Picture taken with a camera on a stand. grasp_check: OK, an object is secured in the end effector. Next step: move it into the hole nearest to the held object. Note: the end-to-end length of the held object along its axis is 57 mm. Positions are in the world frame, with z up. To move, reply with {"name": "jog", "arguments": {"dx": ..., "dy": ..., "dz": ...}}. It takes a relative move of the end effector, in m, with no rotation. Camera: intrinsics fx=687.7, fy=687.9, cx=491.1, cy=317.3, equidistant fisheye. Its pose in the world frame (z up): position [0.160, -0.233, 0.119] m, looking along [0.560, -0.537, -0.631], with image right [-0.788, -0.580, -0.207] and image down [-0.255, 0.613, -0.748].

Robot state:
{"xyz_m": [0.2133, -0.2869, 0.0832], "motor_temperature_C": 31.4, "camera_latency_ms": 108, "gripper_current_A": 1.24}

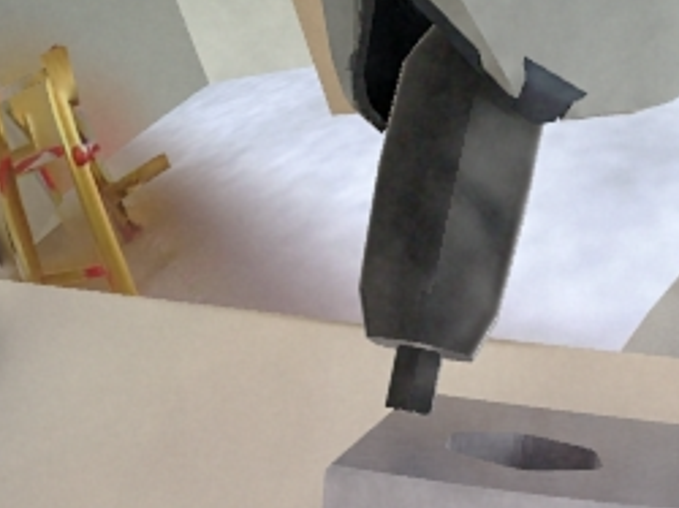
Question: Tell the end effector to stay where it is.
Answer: {"name": "jog", "arguments": {"dx": 0.0000, "dy": 0.0000, "dz": 0.0000}}
